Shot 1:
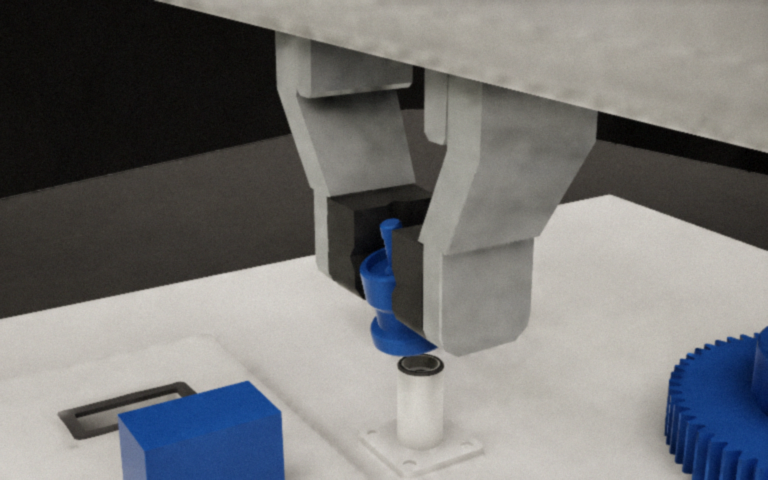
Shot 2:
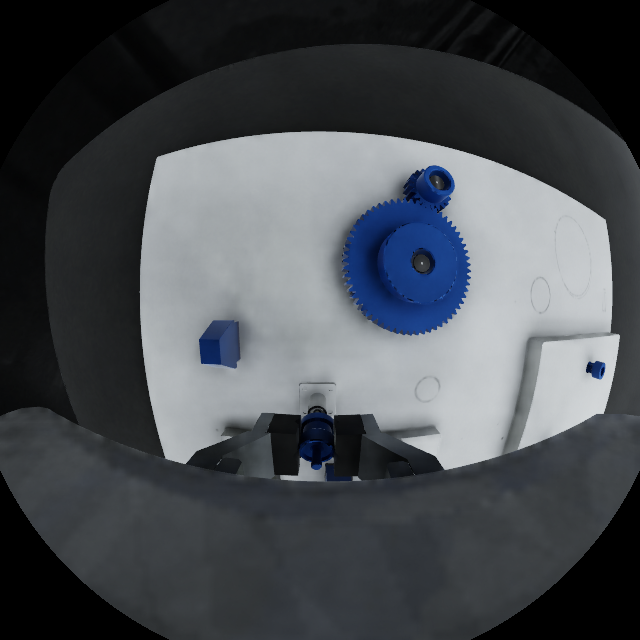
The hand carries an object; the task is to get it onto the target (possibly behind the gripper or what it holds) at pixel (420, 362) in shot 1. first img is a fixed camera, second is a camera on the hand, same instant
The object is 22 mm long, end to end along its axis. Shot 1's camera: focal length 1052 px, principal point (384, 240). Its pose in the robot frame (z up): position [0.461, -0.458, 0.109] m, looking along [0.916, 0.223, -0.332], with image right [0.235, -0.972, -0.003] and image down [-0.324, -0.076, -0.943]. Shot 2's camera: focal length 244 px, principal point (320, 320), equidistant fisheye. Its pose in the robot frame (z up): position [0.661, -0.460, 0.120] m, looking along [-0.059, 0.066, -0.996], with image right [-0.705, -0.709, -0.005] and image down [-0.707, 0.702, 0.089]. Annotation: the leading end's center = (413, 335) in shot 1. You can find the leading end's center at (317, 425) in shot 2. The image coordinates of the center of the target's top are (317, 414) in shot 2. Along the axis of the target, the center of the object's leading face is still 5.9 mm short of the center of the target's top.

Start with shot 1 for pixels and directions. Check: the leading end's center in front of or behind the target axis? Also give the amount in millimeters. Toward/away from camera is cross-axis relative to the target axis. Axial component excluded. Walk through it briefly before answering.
Shot 1: leading end at (413, 335), target at (420, 362)
Shot 2: leading end at (317, 425), target at (317, 414)
Let g be the gap along the axis, d the offset away from shot 1's camera, and s the offset to the right in shot 1
s ≈ -1.3 mm
In shot 1 it looks 4.8 mm out along the axis: 0.9 g + 0.44 d = 4.8
In shot 2 it looks 0.3 mm across the axis (right is positive): -0.85 d + 0.52 s = 0.3
Solving: g = 5.9 mm, d = -1.1 mm
Final answer: 1.1 mm in front
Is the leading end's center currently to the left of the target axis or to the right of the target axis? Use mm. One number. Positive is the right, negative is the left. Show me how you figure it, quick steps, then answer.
Leading end at (413, 335), target at (420, 362)
Gap along the axis ≈ 5.9 mm
Pushed straight on, it lands at (413, 365)
Its miss has a component of 7.1 px to the left
Scale that way ≈ 5.6 px/mm
Offset = 7.1 / 5.6 = 1.3 mm
Final answer: -1.3
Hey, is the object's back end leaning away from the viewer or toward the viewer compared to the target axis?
Toward
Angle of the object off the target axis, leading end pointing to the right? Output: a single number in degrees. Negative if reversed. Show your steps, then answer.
Leading end at (413, 335)
20 mm back along its center line: (392, 234)
If it were straight, that would be at (414, 228)
The difference has a component of 21.8 px to the left
At about 5.91 px/mm, that's 21.8 / 5.91 = 3.7 mm
Its back end leans asin(3.7 / 20) = 11° that way, so its leading end points to the right
Final answer: 11
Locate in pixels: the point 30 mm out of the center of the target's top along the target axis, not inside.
(422, 203)
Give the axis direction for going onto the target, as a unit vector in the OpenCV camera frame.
[0.00, 0.94, 0.33]
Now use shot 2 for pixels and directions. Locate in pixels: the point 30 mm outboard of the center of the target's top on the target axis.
(315, 456)
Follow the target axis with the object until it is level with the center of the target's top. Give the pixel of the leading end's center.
(317, 418)
